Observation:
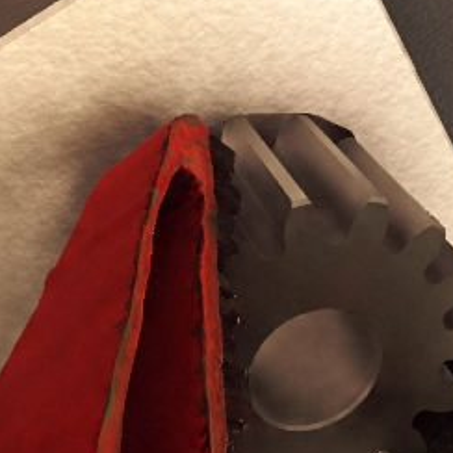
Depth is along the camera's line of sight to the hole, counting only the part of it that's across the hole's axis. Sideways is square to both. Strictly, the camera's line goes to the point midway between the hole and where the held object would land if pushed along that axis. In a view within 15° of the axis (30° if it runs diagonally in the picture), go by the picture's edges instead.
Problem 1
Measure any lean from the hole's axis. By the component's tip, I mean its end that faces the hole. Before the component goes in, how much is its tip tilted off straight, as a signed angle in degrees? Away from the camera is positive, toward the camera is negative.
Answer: +3°
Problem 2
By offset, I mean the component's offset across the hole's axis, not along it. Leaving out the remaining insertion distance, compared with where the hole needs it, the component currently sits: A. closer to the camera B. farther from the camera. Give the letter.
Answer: A
